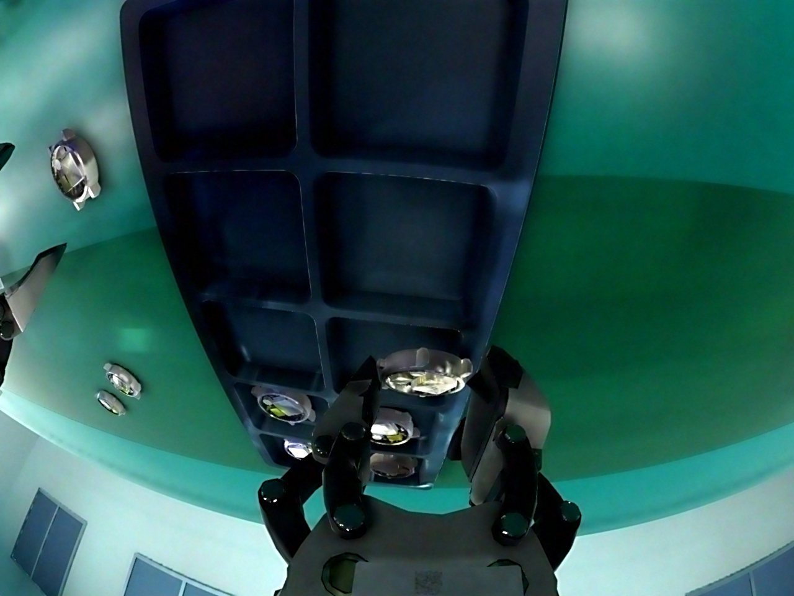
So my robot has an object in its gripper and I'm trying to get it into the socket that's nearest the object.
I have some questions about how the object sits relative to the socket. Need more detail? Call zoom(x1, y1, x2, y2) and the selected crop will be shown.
zoom(270, 160, 630, 520)
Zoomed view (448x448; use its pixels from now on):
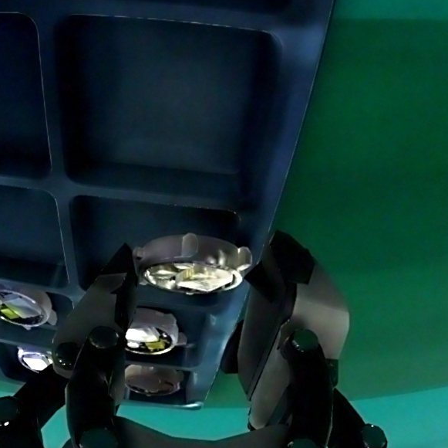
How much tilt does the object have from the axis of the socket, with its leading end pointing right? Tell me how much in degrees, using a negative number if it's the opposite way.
-1
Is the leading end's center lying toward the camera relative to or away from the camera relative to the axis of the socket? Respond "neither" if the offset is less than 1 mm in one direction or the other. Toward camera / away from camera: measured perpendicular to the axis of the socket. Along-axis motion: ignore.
toward
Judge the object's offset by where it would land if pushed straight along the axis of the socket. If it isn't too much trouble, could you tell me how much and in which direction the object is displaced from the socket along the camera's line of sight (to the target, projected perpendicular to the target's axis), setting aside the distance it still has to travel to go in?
18 mm toward the camera
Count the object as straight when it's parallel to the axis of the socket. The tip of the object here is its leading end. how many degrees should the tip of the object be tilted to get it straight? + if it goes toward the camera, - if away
-18°
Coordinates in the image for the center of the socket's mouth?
(151, 258)
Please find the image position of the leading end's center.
(192, 253)
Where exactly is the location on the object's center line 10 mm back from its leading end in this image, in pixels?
(190, 279)
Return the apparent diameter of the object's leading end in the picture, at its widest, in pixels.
101 px
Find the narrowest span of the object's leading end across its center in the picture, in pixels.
37 px
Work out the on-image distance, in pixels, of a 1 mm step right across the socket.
2.5
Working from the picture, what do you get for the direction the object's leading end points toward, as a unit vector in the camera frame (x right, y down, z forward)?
[0.09, -0.85, 0.53]
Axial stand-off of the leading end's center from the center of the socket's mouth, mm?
10 mm
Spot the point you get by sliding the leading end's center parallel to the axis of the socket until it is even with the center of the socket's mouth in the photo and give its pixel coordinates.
(193, 232)
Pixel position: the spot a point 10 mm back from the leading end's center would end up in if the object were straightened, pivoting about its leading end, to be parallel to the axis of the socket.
(190, 275)
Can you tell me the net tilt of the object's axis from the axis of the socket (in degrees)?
18°
